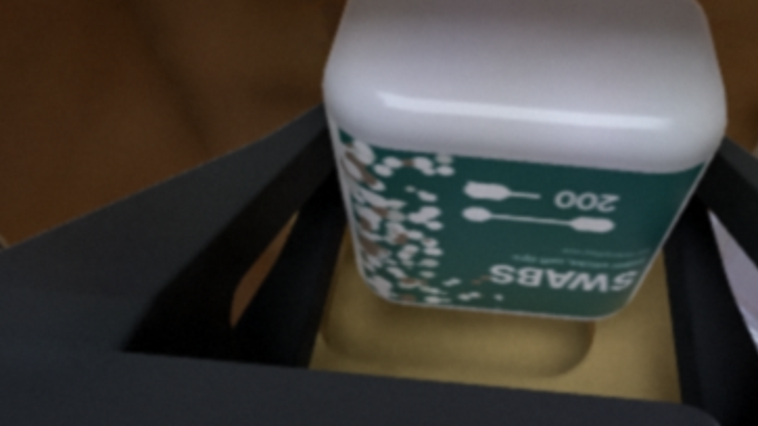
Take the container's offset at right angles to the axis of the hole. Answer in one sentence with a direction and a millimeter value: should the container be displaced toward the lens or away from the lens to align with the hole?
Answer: It should be displaced 8 mm toward the lens.
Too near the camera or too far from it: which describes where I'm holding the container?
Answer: Too far from it.
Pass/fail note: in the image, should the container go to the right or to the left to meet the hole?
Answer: To the left
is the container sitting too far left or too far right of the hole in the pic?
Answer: too far right
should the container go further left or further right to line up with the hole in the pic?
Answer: further left
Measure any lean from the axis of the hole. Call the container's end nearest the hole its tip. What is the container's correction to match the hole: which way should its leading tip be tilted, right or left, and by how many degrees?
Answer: Right, 3 degrees
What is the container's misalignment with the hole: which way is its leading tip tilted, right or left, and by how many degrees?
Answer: Left, 3 degrees
